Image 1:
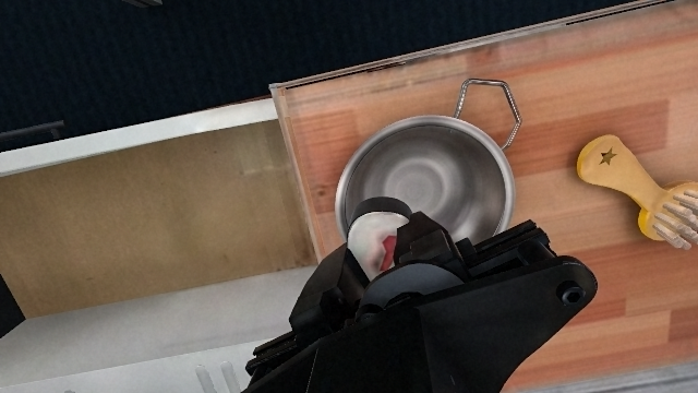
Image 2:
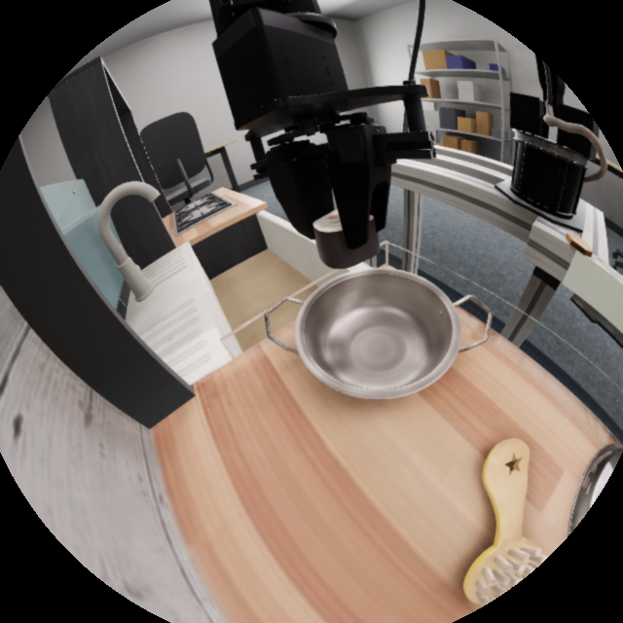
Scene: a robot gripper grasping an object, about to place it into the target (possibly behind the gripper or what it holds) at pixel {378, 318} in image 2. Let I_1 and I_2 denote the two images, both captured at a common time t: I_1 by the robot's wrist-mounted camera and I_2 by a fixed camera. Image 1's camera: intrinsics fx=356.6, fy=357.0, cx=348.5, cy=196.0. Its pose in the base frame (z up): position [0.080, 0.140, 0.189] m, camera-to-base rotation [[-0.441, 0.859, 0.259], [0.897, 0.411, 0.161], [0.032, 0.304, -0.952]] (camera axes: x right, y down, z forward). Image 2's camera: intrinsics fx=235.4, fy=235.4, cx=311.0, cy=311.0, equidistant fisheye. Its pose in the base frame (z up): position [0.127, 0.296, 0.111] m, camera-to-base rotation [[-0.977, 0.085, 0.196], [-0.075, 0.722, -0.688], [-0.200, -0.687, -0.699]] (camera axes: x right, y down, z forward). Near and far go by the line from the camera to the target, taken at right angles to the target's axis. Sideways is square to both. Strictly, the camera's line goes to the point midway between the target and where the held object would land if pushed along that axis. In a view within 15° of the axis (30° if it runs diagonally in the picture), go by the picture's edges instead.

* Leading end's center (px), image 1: (384,232)
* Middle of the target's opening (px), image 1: (424,206)
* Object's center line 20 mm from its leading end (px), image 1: (384,251)
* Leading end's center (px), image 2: (350,254)
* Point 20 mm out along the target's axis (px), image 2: (378,291)
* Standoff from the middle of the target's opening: 29 mm
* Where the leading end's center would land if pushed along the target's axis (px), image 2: (354,293)
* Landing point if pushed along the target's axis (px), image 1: (377,209)
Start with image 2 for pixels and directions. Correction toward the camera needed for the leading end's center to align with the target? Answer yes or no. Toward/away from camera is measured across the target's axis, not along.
Yes
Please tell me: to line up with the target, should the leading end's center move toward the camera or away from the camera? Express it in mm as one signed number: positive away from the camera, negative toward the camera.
-21
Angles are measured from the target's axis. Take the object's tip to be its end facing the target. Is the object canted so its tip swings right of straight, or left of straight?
Right
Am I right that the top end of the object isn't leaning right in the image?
Yes
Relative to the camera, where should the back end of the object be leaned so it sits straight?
Toward the camera
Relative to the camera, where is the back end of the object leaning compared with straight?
Away from the camera
